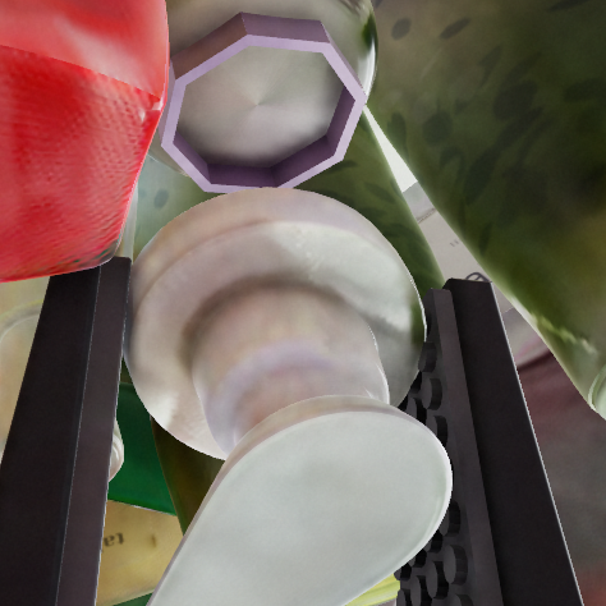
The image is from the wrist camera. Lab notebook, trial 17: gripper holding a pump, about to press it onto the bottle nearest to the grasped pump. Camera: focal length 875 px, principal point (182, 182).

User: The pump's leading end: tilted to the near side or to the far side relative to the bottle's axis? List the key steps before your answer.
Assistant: If it were straight, the pump would be seen about 51° from end-on
It's seen about 37° from end-on
Its rear end leans 51 - 37 = 14° to the near side, so its leading end points to the far side
Answer: Far side

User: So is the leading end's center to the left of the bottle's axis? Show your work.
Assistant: Leading end at (261, 309), bottle at (263, 122)
Gap along the axis ≈ 25.1 mm
Pushed straight on, it lands at (226, 161)
Its miss has a component of 46.0 px left
Scale that way ≈ 7.84 px/mm
Offset = 46.0 / 7.84 = 5.9 mm
Answer: Yes

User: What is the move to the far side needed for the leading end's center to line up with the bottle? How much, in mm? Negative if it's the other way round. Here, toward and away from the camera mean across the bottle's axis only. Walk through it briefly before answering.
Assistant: Leading end at (261, 309), bottle at (263, 122)
Gap along the axis ≈ 25.1 mm
Pushed straight on, it lands at (226, 161)
Its miss has a component of 27.6 px to the far side
Scale that way ≈ 5.94 px/mm
Offset = 27.6 / 5.94 = 4.6 mm
Answer: -4.6

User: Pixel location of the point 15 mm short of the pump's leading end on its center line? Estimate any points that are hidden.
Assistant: (285, 405)

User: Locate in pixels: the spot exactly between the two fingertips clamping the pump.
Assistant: (261, 325)

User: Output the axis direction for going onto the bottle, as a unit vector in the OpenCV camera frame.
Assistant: [-0.12, -0.66, 0.74]

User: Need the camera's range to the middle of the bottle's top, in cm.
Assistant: 11.1 cm

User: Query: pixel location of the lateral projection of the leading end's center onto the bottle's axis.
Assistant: (308, 269)

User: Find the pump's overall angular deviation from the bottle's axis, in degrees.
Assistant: 14
